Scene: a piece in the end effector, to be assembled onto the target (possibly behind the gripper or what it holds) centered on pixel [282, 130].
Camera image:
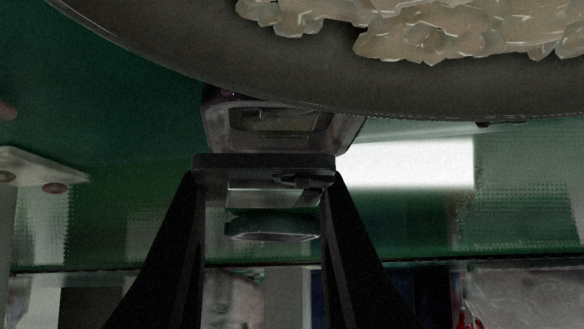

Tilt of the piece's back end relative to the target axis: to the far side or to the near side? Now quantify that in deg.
Near side, 1°
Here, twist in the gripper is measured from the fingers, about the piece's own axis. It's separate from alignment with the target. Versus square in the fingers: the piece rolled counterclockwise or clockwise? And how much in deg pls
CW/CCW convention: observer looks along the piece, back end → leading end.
Clockwise, 1°
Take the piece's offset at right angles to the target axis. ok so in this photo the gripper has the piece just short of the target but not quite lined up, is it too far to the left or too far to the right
too far to the left
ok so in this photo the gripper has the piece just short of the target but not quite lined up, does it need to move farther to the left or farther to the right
farther to the right
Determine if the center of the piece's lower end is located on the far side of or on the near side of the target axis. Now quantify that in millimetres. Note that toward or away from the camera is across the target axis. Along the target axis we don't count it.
Far side, 1.5 mm
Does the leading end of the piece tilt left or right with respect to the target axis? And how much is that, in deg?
Left, 1°
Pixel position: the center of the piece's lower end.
[262, 176]
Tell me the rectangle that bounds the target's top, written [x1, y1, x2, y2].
[215, 99, 353, 153]
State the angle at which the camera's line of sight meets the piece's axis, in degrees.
76°
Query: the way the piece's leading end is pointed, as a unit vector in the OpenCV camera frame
[-0.02, -0.96, 0.27]
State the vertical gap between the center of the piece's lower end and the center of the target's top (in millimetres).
10.6 mm
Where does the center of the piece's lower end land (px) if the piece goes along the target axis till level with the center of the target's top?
[262, 132]
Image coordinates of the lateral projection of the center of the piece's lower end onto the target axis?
[282, 175]
